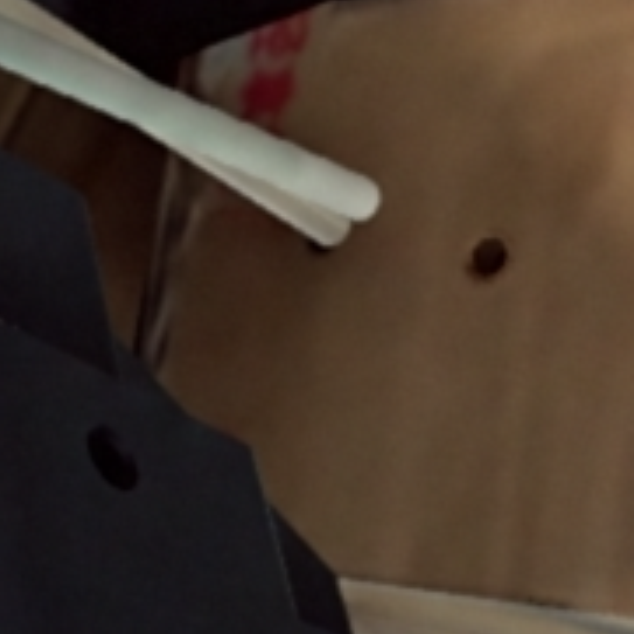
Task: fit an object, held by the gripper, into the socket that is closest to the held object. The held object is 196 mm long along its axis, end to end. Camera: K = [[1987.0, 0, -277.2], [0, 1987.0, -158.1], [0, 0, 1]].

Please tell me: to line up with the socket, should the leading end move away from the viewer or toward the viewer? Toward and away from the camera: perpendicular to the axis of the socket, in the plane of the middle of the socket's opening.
Toward

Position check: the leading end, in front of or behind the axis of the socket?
Behind

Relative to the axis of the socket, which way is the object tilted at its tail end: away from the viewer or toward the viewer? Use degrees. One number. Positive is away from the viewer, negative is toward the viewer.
-4

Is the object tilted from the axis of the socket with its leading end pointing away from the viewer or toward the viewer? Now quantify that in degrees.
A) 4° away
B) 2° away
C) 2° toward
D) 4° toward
A

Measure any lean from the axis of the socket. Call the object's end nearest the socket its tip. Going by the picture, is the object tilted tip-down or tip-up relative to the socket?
tip-up

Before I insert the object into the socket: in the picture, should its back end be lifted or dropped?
Lifted

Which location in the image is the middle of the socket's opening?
(489, 256)

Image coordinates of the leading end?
(365, 200)

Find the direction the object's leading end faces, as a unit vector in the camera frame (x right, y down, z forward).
[0.77, 0.36, 0.52]

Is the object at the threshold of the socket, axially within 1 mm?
No

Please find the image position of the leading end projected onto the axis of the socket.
(426, 223)

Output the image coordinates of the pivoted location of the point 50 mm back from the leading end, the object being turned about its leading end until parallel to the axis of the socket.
(50, 33)

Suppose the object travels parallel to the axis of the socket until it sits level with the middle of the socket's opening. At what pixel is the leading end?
(426, 233)
